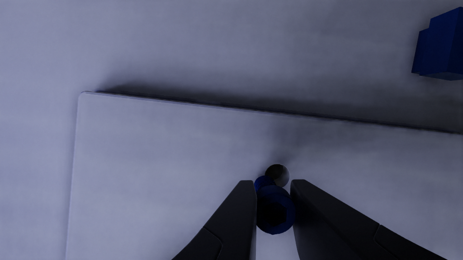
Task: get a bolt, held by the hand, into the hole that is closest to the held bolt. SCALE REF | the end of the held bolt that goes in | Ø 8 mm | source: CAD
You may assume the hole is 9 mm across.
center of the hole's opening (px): (277, 176)
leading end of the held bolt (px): (264, 185)
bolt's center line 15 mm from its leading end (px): (269, 198)
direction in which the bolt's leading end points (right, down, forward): [-0.01, -0.12, 0.99]

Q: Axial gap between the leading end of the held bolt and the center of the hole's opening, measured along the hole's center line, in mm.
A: Hard to tell from nearly end-on: roughly 0 to 12 mm. A look from the side would settle it.
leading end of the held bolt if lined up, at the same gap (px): (277, 176)
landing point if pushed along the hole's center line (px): (264, 185)

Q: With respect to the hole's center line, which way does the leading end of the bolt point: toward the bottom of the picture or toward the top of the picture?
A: up

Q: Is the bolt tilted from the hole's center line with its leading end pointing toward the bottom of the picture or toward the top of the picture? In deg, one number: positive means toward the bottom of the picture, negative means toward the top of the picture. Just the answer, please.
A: -3

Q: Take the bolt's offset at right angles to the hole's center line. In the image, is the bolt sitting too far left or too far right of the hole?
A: Left

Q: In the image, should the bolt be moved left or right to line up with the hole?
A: Right

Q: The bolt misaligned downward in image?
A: Yes

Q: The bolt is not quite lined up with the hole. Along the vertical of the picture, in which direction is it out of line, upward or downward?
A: Downward

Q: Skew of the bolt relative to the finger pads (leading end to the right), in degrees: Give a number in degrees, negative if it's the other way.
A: 0
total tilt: 3 degrees
